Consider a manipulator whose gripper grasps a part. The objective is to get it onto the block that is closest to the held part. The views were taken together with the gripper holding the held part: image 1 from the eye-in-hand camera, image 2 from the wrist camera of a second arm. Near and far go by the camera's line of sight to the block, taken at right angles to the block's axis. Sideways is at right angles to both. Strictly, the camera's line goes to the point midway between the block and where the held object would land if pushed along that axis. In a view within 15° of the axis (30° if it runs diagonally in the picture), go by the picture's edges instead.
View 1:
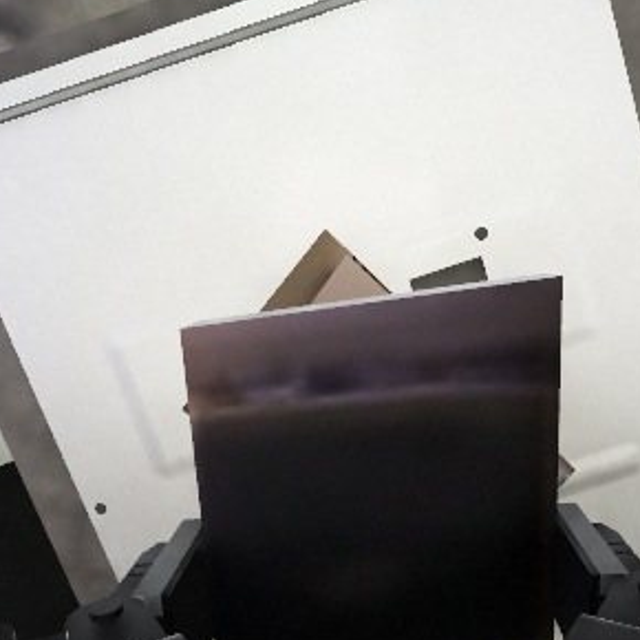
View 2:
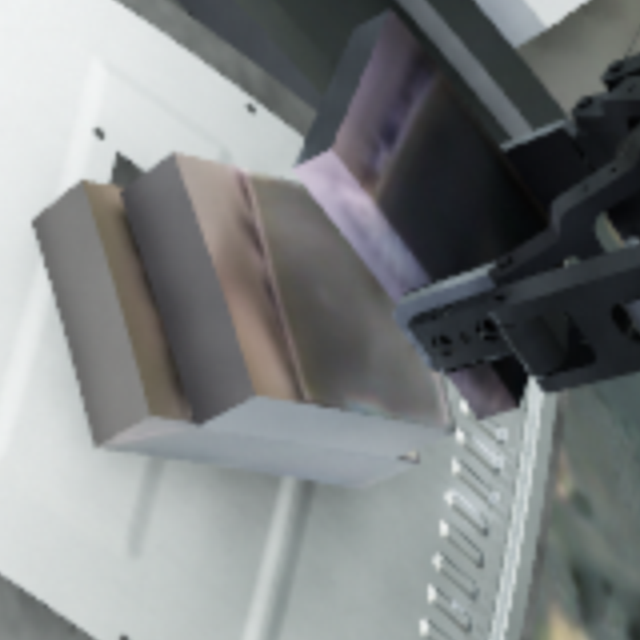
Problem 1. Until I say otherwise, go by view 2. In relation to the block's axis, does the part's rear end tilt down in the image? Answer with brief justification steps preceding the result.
Leading end at (420, 218)
10 mm back along its center line: (444, 207)
If it were straight, that would be at (442, 205)
The difference has a component of 3.2 px down in the image
At about 3.93 px/mm, that's 3.2 / 3.93 = 0.8 mm
Its rear end leans asin(0.8 / 10) = 5° that way, so its leading end points up in the image
So: Yes
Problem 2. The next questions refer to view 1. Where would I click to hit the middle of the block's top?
(379, 459)
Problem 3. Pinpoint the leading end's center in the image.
(378, 484)
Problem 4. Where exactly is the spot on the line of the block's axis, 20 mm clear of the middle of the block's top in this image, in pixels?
(379, 474)
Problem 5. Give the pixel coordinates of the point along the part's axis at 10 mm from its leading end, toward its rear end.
(378, 499)
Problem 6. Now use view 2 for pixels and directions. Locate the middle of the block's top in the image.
(323, 293)
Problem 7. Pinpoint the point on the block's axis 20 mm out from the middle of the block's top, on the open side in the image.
(365, 270)
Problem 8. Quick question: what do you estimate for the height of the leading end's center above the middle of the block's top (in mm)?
50.5
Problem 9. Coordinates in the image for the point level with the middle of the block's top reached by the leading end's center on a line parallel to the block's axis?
(312, 280)
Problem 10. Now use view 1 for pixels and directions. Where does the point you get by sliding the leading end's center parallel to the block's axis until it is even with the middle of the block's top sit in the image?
(378, 443)
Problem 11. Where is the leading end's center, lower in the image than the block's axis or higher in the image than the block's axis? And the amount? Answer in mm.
4.8 mm higher
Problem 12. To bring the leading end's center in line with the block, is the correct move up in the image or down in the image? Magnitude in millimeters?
4.8 mm down
